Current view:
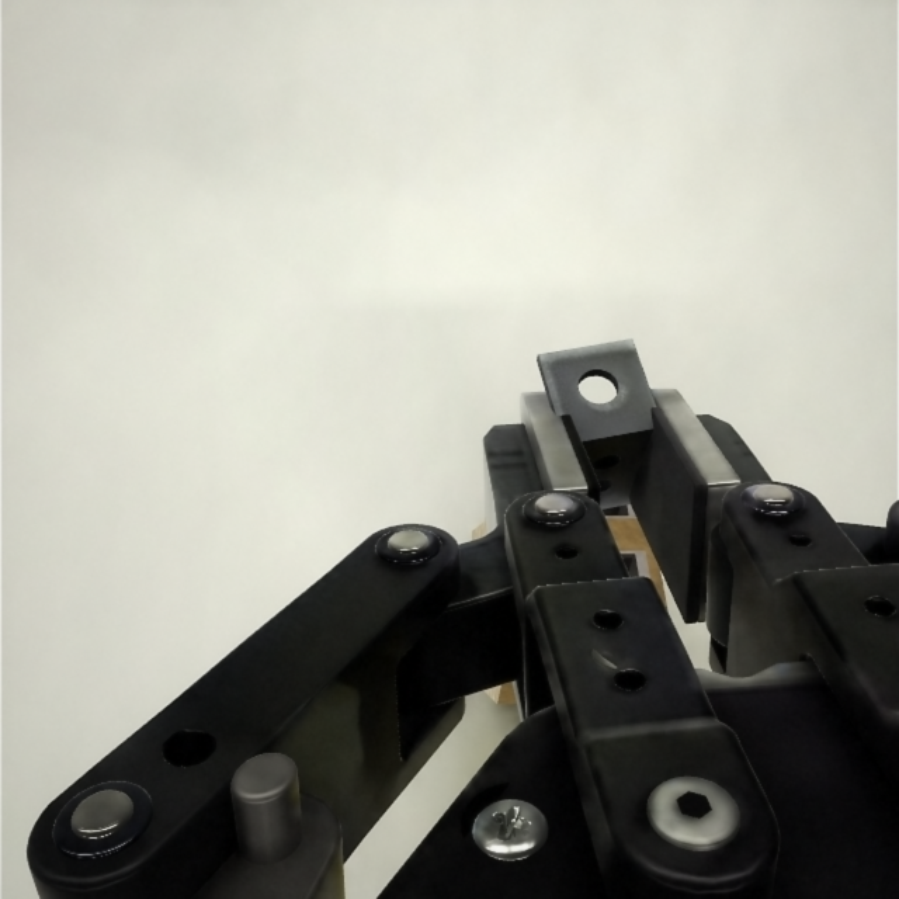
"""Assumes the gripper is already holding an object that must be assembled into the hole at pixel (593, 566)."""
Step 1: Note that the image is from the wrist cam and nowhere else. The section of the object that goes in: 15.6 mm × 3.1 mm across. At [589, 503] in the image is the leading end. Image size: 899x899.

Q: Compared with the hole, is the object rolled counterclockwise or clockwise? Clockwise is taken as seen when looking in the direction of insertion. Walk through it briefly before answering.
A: Across its leading end, its midline runs from [546, 511] to [632, 495]
Matched to the hole, that would run from [544, 505] to [633, 502]
So it's rolled about 9° counterclockwise
=> Counterclockwise
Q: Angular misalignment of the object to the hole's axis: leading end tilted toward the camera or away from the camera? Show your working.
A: If it were straight, the object would be seen about 34° from end-on
It's seen about 27° from end-on
Its rear end leans 34 - 27 = 7° toward the camera, so its leading end points away from the camera
=> Away
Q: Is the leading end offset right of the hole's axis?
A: No
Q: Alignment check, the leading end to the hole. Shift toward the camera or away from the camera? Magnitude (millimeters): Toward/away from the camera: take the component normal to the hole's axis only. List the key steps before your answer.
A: Leading end at [589, 503], hole at [593, 566]
Gap along the axis ≈ 29.7 mm
Pushed straight in, it lands at [565, 584]
Its miss has a component of 26.0 px toward the camera
Scale that way ≈ 4.36 px/mm
Offset = 26.0 / 4.36 = 6.0 mm
=> Away, 6.0 mm
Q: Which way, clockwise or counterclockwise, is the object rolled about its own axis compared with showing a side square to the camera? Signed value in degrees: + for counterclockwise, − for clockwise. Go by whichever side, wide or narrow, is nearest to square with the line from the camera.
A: 30
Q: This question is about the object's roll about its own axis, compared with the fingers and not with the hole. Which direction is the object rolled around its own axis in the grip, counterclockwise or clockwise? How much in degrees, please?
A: Counterclockwise, 8°
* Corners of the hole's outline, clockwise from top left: [547, 554], [635, 553], [639, 577], [549, 579]
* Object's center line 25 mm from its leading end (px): [610, 432]
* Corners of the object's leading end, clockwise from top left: [543, 503], [629, 488], [634, 503], [548, 519]
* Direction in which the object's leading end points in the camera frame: [-0.01, 0.48, 0.88]
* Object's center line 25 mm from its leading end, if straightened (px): [614, 416]
